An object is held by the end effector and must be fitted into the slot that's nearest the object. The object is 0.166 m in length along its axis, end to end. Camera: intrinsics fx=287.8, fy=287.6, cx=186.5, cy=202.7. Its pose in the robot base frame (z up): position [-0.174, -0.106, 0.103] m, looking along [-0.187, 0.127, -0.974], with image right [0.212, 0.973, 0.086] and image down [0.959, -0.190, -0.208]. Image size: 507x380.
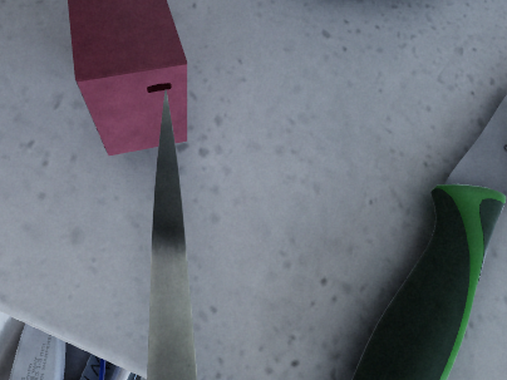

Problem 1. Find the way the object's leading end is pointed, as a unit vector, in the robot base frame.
[-0.98, 0.19, -0.08]

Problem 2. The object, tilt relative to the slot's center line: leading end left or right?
Right

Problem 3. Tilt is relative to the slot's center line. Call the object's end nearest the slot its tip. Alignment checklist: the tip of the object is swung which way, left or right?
right

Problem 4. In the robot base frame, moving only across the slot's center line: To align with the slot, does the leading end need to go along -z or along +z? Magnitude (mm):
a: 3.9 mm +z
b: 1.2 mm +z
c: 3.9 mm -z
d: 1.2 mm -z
c

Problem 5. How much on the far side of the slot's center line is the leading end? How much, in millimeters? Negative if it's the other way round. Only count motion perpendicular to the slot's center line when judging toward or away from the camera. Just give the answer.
-3.9

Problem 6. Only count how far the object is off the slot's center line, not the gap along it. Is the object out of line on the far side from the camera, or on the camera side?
On the camera side, 3.9 mm.

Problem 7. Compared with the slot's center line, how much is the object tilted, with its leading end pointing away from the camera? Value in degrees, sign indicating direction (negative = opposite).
-7

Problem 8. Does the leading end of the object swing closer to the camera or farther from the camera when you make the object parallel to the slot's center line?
Farther

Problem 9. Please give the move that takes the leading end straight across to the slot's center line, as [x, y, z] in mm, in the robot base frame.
[1.0, -0.5, -3.9]
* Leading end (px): [165, 90]
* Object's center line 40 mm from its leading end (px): [169, 309]
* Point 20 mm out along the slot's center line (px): [179, 164]
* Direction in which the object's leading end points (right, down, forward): [-0.03, -0.96, 0.28]
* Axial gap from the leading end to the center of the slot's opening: 5.3 mm
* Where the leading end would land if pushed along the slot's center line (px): [160, 71]
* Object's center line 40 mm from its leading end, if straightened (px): [223, 300]
